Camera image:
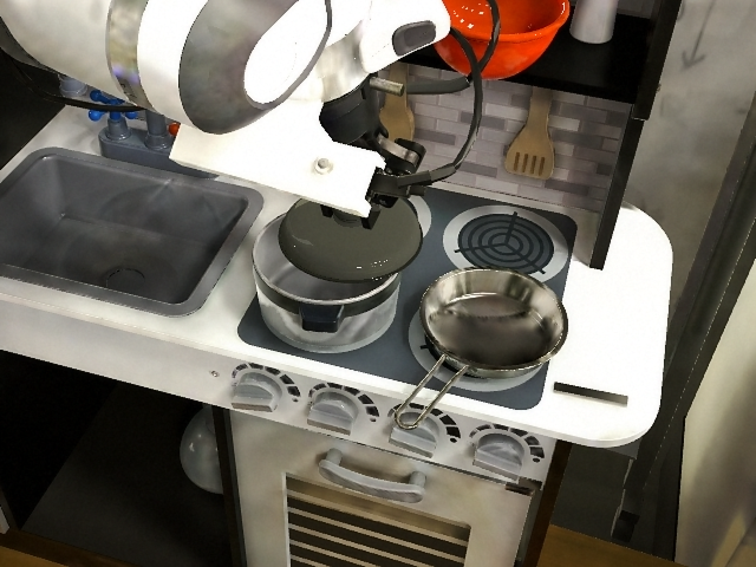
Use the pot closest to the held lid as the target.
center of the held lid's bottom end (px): x=350, y=236
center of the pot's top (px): x=328, y=250
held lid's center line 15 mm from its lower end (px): x=351, y=222
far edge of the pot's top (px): x=329, y=203
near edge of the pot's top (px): x=326, y=303
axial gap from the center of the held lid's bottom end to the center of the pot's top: 0.0019 m
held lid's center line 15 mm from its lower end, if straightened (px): x=351, y=222
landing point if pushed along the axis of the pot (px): x=350, y=238
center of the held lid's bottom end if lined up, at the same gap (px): x=328, y=248
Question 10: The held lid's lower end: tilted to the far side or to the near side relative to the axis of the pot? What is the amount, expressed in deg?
1° to the near side
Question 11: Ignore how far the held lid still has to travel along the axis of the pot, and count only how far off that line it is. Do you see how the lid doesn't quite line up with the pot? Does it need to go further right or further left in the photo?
It needs to go further left.
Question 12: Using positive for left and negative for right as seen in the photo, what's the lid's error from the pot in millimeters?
-18.7 mm
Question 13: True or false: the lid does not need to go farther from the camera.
True
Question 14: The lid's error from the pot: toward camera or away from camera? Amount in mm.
Away from camera, 15.9 mm.
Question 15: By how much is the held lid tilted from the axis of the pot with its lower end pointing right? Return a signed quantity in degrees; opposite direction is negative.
0
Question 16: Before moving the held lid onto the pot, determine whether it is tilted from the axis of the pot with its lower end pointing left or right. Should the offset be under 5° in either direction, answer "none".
none
